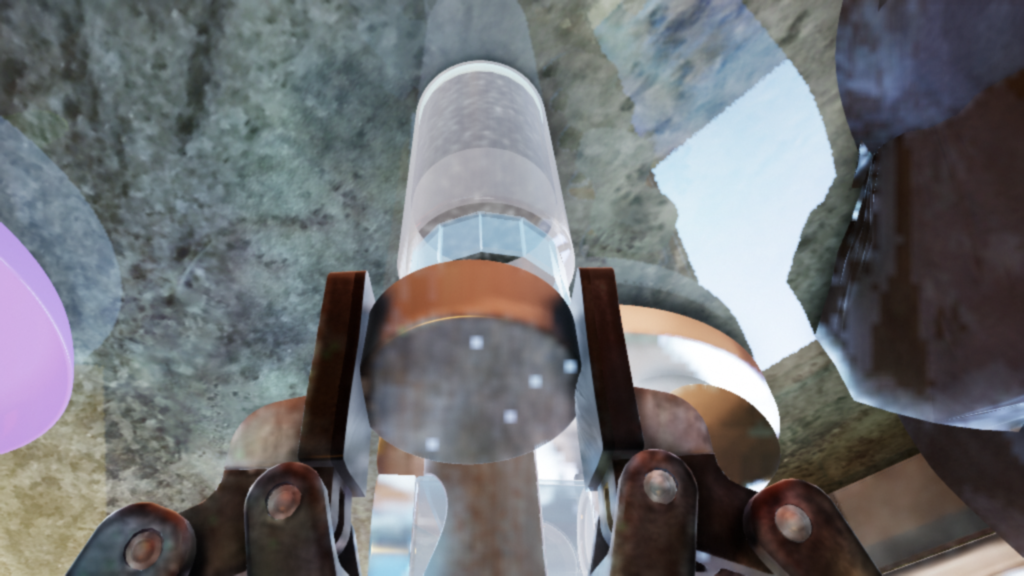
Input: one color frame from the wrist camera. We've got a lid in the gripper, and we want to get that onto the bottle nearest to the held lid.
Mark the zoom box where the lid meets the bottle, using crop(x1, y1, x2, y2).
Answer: crop(250, 150, 600, 500)
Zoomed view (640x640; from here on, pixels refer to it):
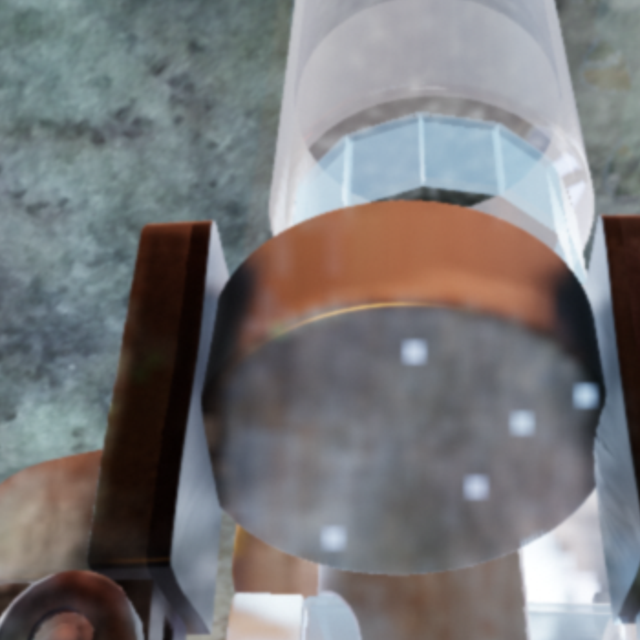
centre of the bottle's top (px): [436, 295]
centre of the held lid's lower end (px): [404, 348]
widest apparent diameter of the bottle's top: 301 px
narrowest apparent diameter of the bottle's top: 215 px
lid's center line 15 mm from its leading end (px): [405, 452]
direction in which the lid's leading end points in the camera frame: [-0.06, -0.65, 0.76]
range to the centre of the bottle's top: 13.8 cm
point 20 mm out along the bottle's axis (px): [441, 424]
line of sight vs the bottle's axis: 44.4°
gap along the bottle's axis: 11.7 mm
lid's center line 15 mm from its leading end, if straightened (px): [405, 456]
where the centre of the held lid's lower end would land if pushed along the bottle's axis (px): [403, 276]
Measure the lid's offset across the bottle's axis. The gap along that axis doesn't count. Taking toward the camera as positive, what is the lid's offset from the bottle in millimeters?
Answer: 3.3 mm
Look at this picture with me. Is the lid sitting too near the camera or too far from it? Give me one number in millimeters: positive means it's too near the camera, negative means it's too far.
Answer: +3.3 mm
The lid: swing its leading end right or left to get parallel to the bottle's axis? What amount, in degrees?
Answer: right, 0.1°
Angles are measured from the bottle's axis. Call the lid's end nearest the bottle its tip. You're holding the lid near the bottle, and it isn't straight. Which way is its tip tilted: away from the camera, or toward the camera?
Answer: away
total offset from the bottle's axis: 5.1 mm
